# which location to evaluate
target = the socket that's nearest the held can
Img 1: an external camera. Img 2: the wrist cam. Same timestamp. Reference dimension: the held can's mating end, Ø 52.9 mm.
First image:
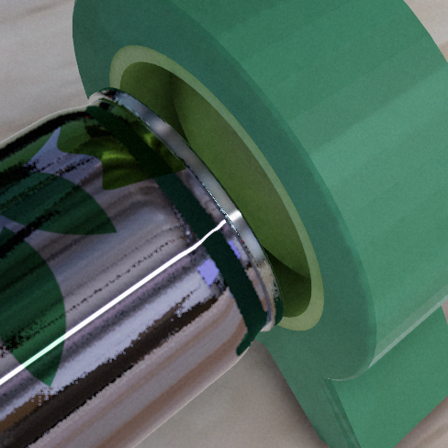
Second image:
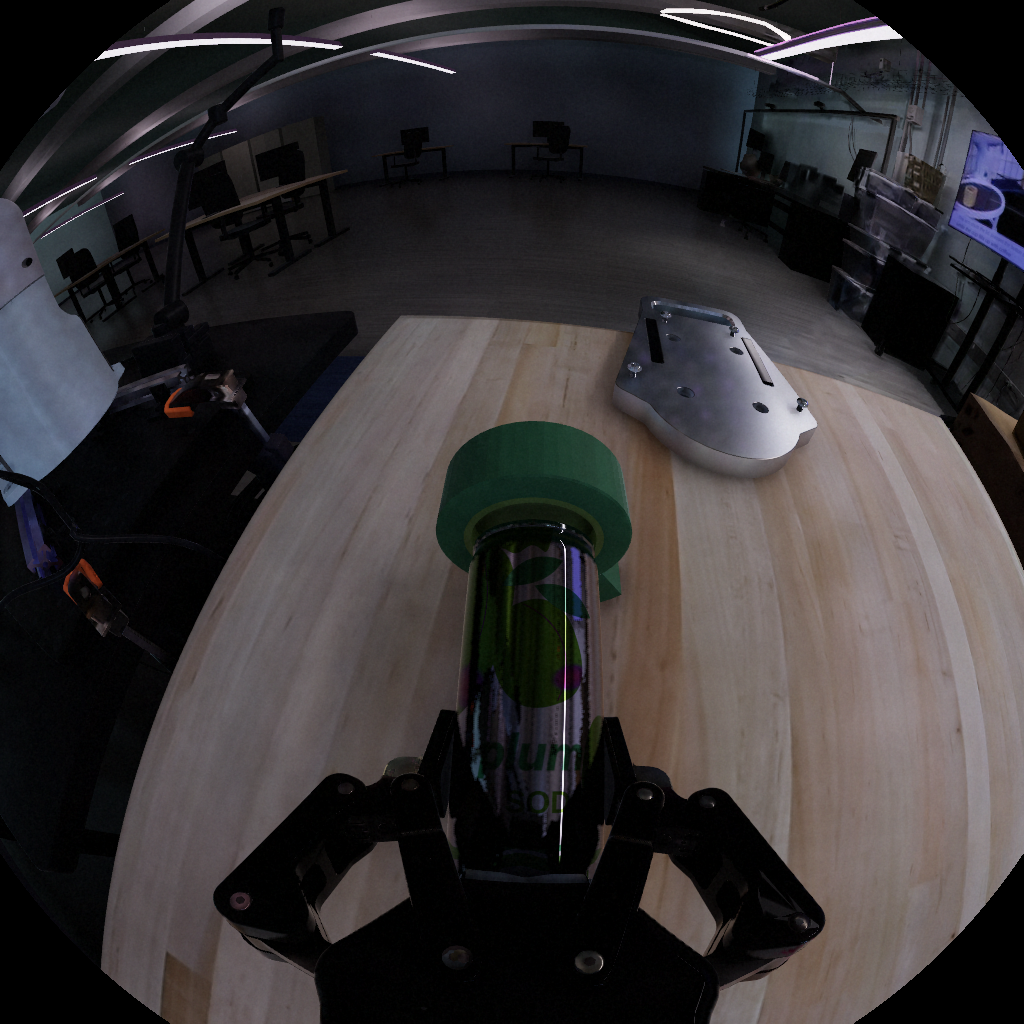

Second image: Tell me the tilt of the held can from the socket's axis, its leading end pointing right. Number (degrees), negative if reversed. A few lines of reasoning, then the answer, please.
Leading end at (533, 552)
50 mm back along its center line: (531, 668)
If it were straight, that would be at (530, 665)
The difference has a component of 0.7 px right
At about 2.71 px/mm, that's 0.7 / 2.71 = 0.3 mm
Its back end leans asin(0.3 / 50) = 0° that way
So: 0

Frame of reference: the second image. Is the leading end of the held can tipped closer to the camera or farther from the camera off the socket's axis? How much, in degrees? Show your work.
If it were straight, the held can would be seen about 57° from end-on
It's seen about 60° from end-on
Its back end leans 60 - 57 = 3° farther from the camera, so its leading end points closer to the camera
So: closer, 3 deg

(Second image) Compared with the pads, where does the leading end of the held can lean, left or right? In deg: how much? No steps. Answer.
left, 1 deg

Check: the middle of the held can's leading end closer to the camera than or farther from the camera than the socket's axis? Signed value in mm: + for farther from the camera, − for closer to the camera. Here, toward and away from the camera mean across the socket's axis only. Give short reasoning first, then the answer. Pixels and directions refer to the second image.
The second image: leading end at (533, 552), socket at (533, 543)
The first image: leading end at (190, 210), socket at (211, 196)
Let g be the gap along the axis, d the offset away from the second image's camera, and s the offset to the right in the second image
s ≈ 0.1 mm
In the second image it looks 3.9 mm out along the axis: 0.82 g + 0.57 d = 3.9
In the first image it looks 0.0 mm across the axis (down is positive): 0.51 d + 0.86 s = 0.0
Solving: g = 4.9 mm, d = -0.2 mm
So: -0.2
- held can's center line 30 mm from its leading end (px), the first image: (38, 316)
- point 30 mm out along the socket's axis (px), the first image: (61, 292)
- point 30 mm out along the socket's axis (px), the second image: (532, 606)
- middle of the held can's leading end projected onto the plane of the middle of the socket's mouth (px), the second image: (534, 543)
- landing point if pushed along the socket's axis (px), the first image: (212, 196)
